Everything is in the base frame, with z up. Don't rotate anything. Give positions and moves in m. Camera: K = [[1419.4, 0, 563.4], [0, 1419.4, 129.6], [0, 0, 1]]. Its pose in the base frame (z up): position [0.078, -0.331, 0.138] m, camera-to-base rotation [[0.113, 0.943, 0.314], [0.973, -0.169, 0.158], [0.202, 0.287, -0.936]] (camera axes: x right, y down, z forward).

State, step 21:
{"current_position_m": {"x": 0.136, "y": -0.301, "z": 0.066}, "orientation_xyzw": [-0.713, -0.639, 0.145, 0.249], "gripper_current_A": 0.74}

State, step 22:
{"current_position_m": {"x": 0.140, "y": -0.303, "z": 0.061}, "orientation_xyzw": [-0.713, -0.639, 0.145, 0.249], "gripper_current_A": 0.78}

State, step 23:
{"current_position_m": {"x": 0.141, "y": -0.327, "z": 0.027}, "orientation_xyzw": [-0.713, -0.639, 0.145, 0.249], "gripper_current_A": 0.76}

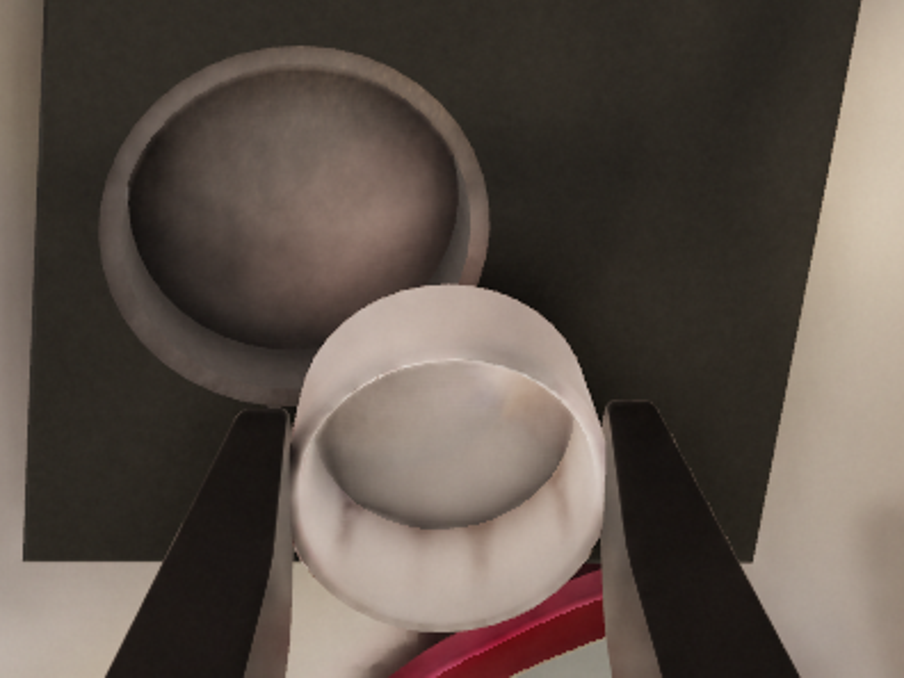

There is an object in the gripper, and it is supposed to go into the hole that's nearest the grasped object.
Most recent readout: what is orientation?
[-0.713, -0.639, 0.145, 0.249]
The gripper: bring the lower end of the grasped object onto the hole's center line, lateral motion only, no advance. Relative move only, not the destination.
{"x": -0.017, "y": -0.011, "z": 0.000}
